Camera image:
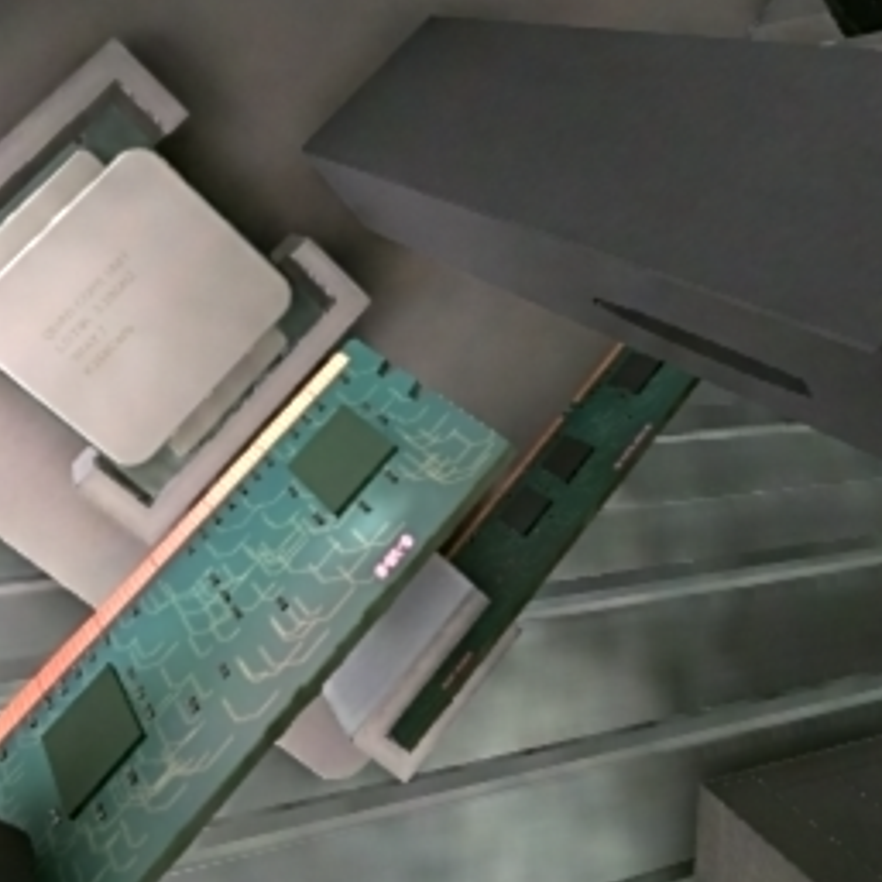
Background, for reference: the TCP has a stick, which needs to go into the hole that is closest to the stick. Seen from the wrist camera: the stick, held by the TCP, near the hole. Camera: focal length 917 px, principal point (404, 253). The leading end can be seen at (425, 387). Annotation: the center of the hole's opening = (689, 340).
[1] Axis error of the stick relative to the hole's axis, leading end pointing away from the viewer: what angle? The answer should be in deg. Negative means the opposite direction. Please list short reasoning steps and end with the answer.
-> If it were straight, the stick would be seen about 83° from end-on
It's seen about 83° from end-on
Its back end leans 83 - 83 = 0°
Answer: 0
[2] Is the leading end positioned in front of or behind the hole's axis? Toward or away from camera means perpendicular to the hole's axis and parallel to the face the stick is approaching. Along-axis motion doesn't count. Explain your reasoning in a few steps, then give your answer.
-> Leading end at (425, 387), hole at (689, 340)
Gap along the axis ≈ 26.2 mm
Pushed straight in, it lands at (573, 215)
Its miss has a component of 27.8 px toward the viewer
Scale that way ≈ 3.02 px/mm
Offset = 27.8 / 3.02 = 9.2 mm
Answer: in front
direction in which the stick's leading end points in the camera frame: [0.67, -0.71, 0.22]
